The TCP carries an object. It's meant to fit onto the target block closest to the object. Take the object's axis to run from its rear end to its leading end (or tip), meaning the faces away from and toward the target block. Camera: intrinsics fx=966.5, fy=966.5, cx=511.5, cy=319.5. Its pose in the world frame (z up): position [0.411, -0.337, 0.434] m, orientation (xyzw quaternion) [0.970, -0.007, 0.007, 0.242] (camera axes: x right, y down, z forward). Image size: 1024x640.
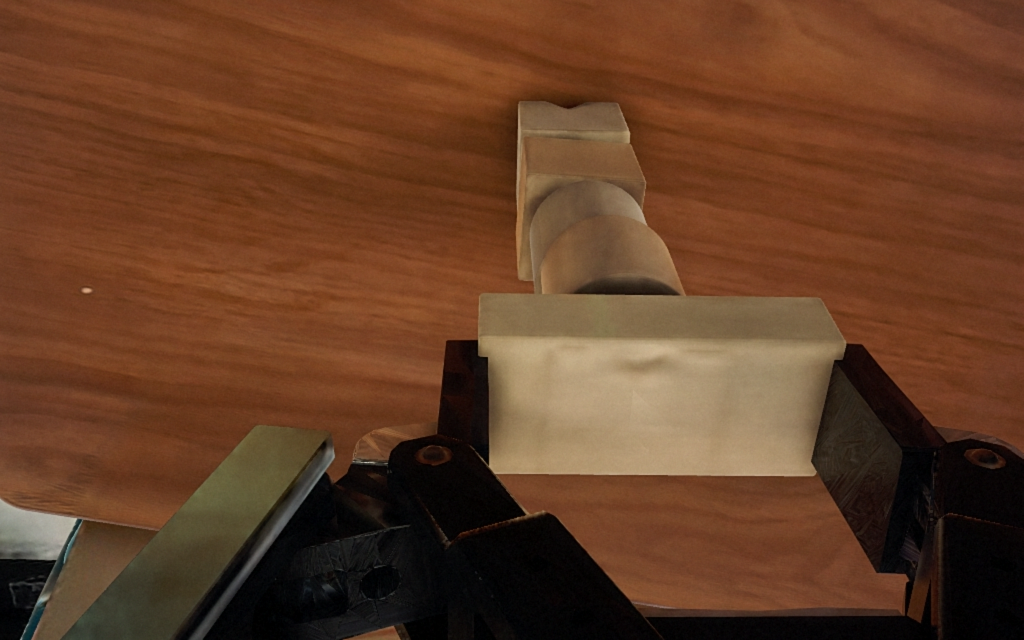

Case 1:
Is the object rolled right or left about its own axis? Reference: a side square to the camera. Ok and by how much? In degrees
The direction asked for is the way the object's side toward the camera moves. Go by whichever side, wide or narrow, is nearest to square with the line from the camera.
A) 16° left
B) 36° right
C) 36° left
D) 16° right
D
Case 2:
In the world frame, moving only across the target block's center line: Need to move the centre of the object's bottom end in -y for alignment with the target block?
Yes
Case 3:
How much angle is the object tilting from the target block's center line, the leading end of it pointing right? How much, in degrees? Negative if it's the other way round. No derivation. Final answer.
1
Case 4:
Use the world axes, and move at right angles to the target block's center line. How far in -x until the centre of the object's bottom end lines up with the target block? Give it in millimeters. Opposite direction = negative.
3.0
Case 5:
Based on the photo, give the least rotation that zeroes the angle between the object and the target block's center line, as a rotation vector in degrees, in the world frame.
[-3, 0, 0]
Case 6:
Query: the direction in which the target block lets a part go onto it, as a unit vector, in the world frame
[0.00, 0.00, -1.00]
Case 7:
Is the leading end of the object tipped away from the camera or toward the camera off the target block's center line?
Toward
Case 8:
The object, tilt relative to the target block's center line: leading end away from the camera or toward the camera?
Toward
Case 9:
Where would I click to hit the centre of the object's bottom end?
(643, 361)
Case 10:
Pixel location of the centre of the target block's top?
(621, 342)
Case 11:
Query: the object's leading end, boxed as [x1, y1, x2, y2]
[478, 291, 821, 426]
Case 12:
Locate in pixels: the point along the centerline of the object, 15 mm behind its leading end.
(655, 410)
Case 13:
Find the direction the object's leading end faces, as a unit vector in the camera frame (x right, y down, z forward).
[-0.01, -0.51, 0.86]
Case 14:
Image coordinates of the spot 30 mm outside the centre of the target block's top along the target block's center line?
(643, 432)
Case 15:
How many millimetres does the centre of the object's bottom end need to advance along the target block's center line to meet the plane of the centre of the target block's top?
8.3 mm
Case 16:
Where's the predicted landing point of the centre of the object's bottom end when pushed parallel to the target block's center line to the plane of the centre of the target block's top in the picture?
(637, 339)
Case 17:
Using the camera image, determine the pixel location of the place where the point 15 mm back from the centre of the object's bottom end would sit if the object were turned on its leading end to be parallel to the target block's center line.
(655, 406)
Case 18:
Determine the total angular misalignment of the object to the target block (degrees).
3°
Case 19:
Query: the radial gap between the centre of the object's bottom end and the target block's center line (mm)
3.0 mm
